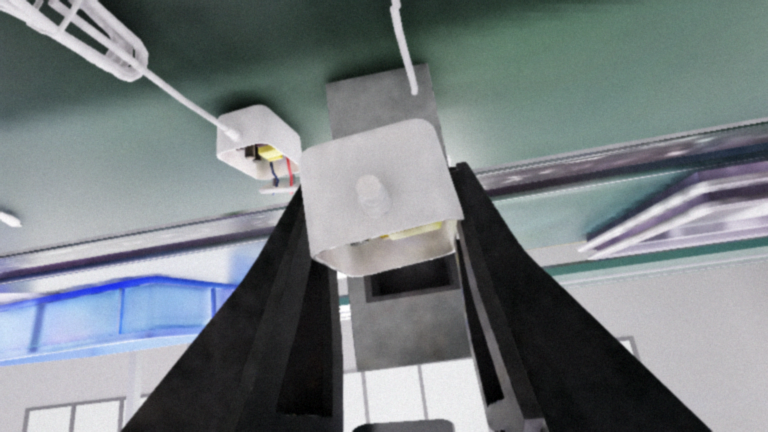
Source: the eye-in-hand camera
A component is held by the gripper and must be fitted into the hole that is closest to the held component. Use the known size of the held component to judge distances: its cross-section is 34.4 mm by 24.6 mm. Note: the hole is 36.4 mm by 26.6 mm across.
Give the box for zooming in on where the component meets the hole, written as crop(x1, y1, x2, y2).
crop(310, 90, 570, 350)
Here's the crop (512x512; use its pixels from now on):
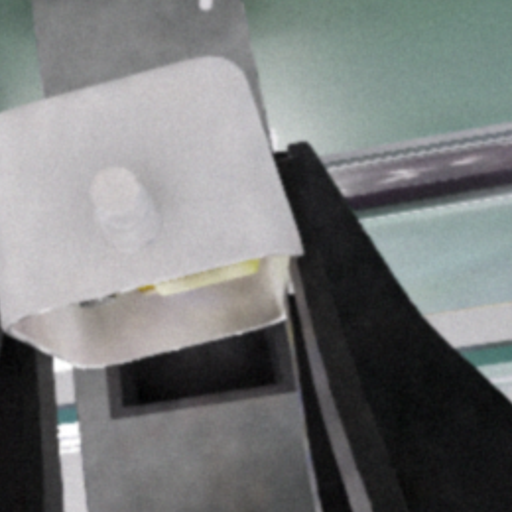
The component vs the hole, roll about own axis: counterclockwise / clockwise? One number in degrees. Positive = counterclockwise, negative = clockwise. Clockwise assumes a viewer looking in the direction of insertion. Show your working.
Across its leading end, its midline runs from [87, 298] to [251, 257]
Matched to the hole, that would run from [86, 292] to [253, 263]
So it's rolled about 5° counterclockwise
=> 5
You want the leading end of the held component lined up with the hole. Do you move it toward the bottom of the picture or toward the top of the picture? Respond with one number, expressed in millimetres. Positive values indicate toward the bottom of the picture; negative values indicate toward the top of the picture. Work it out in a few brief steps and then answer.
Leading end at [168, 278], hole at [193, 337]
Gap along the axis ≈ 47.8 mm
Pushed straight in, it lands at [189, 327]
Its miss has a component of 9.6 px toward the top of the picture
Scale that way ≈ 4.32 px/mm
Offset = 9.6 / 4.32 = 2.2 mm
=> 2.2
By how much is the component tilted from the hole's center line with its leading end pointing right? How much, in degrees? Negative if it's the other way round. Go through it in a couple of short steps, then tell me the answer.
Leading end at [168, 278]
50 mm back along its center line: [117, 171]
If it were straight, that would be at [121, 164]
The difference has a component of 3.4 px left
At about 9.48 px/mm, that's 3.4 / 9.48 = 0.4 mm
Its tail end leans asin(0.4 / 50) = 0° that way
=> 0
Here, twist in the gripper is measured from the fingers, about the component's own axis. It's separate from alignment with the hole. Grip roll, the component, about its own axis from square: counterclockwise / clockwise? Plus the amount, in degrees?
counterclockwise, 8°
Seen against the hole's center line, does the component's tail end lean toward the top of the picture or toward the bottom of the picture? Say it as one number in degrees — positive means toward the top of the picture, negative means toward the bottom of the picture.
-1
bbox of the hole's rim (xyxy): [108, 268, 283, 407]
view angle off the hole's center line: 10°
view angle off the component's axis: 14°
